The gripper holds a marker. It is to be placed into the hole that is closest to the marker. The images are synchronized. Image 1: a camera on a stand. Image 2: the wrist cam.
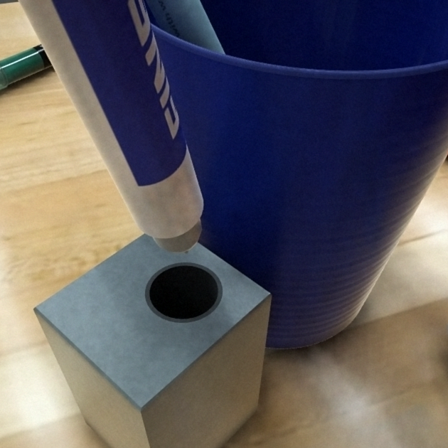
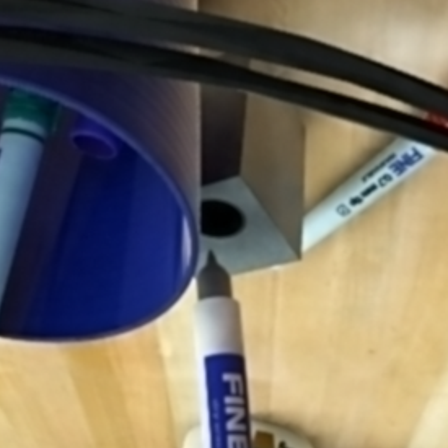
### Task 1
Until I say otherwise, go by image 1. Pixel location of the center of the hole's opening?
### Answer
[183, 291]
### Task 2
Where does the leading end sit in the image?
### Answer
[186, 251]
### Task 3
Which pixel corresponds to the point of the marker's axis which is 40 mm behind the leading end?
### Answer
[120, 88]
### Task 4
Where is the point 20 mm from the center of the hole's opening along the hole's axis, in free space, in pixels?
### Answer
[178, 219]
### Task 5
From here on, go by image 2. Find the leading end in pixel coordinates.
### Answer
[210, 250]
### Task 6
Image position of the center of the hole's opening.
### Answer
[215, 219]
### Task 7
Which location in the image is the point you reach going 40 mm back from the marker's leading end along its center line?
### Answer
[224, 407]
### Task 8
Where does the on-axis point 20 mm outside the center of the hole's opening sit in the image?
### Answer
[207, 281]
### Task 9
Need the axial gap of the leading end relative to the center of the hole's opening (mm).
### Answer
11.2 mm
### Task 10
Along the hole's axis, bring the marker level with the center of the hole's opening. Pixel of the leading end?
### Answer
[214, 216]
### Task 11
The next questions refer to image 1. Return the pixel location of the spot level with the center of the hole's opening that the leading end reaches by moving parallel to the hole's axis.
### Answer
[188, 289]
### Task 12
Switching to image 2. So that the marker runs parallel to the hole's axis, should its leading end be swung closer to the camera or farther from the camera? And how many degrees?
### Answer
farther, 11°
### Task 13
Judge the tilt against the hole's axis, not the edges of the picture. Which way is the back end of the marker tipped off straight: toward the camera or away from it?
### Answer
The back end is tipped away from the camera.
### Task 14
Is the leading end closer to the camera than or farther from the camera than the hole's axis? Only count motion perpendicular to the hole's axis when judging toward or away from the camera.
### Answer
closer
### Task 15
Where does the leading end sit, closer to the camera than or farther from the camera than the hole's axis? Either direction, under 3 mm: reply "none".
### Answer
none
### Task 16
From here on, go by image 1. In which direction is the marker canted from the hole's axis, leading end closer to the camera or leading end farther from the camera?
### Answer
farther
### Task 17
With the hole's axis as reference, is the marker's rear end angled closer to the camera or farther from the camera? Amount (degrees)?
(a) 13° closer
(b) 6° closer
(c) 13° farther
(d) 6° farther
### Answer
a
